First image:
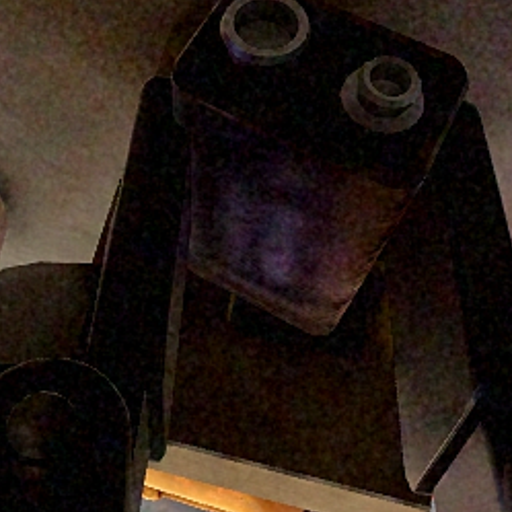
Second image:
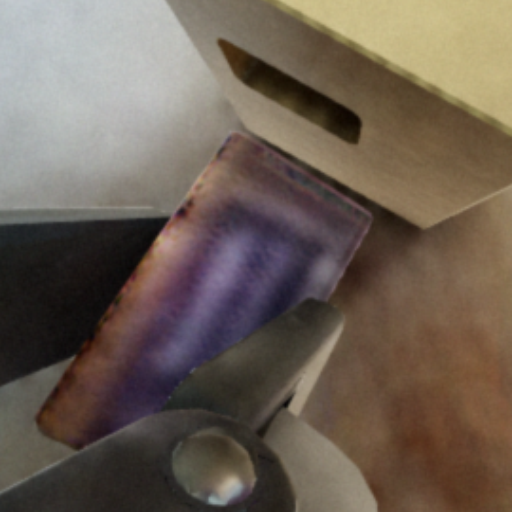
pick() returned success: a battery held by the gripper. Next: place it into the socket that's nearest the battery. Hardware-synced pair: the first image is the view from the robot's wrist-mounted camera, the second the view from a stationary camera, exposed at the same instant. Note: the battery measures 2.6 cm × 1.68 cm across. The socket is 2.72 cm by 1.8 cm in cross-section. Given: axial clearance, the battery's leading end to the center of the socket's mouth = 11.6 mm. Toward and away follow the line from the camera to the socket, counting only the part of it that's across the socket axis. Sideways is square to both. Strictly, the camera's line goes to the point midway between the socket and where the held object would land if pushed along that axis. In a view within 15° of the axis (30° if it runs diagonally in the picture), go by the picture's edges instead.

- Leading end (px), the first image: (271, 256)
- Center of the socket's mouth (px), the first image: (316, 296)
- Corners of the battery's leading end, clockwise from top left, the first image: (222, 177), (372, 251), (326, 344), (169, 261)
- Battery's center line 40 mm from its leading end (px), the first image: (313, 100)
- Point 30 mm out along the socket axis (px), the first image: (353, 212)
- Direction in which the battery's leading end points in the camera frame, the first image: [-0.01, 0.45, 0.89]
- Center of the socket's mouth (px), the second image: (292, 96)
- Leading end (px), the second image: (300, 177)
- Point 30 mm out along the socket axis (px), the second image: (193, 247)
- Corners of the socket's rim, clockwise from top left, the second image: (211, 32), (363, 116), (357, 148), (237, 80)
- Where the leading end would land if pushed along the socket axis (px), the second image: (335, 120)
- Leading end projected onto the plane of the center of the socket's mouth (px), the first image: (264, 285)

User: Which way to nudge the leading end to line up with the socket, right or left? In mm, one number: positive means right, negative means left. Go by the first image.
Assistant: +8.6

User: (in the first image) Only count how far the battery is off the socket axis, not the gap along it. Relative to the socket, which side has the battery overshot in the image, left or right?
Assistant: Left

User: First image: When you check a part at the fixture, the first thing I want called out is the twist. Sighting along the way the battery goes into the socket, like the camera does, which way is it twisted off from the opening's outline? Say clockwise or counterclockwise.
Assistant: clockwise

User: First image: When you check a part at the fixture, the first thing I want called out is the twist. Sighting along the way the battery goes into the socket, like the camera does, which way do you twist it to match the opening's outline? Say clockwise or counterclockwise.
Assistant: counterclockwise

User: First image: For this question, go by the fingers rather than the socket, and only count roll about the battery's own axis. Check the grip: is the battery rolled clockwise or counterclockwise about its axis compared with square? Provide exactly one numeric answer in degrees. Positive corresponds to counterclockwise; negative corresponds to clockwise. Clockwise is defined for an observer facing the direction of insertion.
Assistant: -24

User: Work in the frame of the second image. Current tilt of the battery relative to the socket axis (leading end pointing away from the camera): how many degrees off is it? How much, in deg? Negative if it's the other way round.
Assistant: +1
